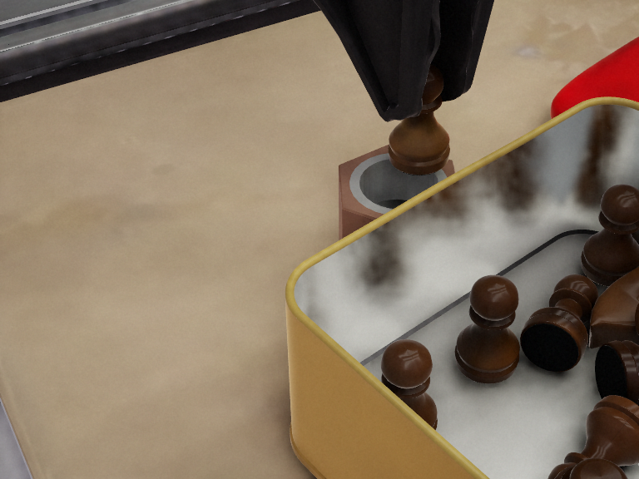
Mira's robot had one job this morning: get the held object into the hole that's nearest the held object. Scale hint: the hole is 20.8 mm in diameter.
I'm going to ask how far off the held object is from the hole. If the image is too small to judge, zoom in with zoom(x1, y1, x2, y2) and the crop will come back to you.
zoom(310, 50, 520, 260)
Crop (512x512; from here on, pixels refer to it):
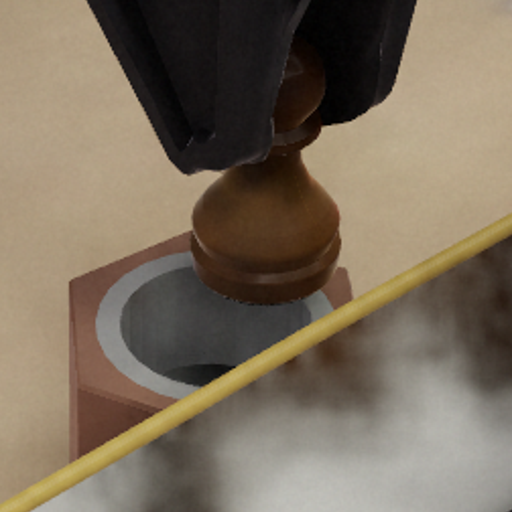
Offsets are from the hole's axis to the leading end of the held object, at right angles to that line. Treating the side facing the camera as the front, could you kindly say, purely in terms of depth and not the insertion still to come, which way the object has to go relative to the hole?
Toward the front
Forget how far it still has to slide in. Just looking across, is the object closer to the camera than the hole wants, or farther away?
farther away
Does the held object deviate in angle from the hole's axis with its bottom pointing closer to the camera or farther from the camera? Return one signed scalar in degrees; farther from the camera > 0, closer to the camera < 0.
-3
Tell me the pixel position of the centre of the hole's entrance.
(216, 324)
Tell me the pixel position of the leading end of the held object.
(264, 266)
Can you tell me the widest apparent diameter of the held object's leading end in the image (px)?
146
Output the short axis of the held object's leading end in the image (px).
85
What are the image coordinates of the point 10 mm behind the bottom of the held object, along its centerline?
(266, 189)
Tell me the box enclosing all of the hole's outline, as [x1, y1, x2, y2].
[120, 264, 313, 387]
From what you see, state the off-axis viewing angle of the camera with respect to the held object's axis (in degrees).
54
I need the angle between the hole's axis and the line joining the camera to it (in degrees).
50
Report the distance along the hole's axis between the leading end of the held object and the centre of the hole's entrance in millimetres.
3.8 mm
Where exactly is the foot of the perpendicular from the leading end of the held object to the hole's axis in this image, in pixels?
(217, 297)
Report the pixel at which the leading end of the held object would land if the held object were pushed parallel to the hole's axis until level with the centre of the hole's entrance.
(263, 293)
